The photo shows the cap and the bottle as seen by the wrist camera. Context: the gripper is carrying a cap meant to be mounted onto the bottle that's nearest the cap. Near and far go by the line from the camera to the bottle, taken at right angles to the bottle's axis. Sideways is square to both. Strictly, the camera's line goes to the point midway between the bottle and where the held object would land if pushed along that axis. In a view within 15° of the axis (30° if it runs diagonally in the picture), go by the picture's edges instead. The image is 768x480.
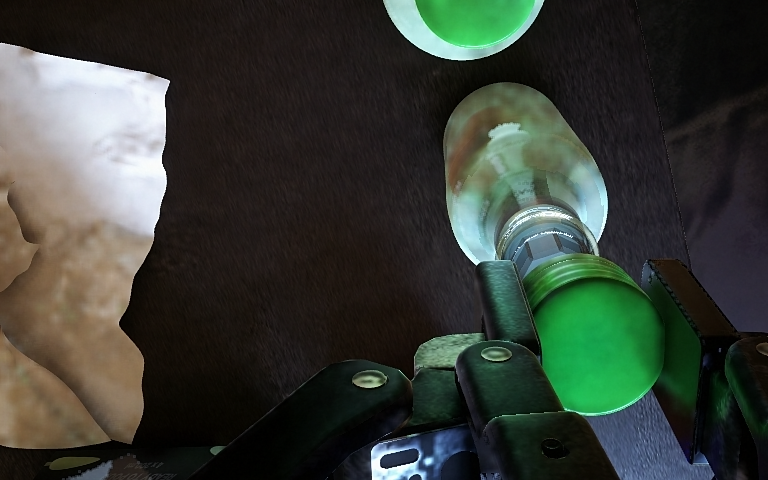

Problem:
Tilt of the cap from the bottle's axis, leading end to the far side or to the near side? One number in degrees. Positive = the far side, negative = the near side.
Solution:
5

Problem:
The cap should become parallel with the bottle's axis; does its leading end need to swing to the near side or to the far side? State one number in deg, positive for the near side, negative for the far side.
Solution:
5

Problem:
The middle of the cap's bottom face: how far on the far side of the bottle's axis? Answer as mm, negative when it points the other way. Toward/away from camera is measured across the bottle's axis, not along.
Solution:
-6.9

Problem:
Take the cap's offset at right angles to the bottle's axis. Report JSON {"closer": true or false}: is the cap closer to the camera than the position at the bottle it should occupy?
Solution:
{"closer": true}

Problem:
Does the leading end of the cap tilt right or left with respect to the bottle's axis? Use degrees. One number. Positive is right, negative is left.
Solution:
-4

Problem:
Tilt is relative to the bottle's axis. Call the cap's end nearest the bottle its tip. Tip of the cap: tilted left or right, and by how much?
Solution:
Left by 4°

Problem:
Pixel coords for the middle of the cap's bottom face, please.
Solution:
(575, 318)

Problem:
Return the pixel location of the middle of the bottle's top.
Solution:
(557, 288)

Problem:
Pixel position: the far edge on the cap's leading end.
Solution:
(597, 376)

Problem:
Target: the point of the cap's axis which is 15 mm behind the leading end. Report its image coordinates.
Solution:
(591, 343)

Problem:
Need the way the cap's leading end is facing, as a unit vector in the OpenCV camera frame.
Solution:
[0.03, -0.21, 0.98]

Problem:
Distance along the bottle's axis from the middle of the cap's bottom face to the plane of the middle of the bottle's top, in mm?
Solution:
32.7 mm

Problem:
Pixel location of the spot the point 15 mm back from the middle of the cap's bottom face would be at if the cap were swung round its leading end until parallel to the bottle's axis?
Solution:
(588, 352)

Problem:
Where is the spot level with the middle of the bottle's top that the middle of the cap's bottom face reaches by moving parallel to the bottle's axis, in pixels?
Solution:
(552, 260)

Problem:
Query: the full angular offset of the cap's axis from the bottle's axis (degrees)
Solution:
7°

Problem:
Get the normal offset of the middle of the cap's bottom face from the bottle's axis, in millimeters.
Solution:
7.0 mm
